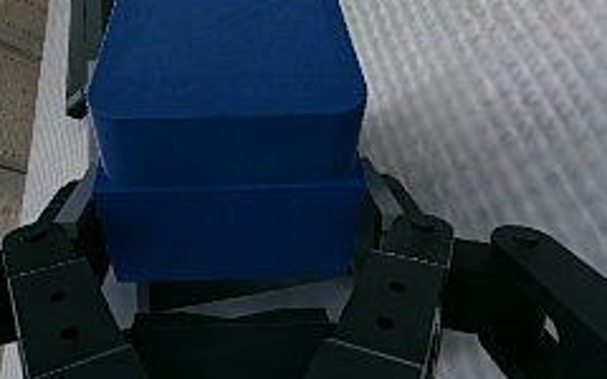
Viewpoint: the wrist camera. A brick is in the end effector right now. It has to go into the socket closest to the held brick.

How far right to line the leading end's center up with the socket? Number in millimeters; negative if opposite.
-0.4
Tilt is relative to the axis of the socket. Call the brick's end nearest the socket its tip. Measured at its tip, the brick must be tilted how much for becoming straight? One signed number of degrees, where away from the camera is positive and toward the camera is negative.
+9°
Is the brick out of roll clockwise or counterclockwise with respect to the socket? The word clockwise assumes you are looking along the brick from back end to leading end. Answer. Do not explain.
Clockwise
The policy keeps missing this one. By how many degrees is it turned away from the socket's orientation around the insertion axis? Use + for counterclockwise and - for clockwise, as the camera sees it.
-9°
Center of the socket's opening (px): (230, 200)
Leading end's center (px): (231, 190)
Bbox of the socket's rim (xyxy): [128, 113, 353, 315]
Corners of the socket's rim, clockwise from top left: (128, 137), (300, 113), (353, 275), (138, 315)
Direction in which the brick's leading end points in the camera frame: [-0.01, 0.76, 0.65]
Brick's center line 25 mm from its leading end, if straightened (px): (231, 143)
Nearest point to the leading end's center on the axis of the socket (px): (230, 187)
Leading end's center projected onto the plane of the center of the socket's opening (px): (232, 202)
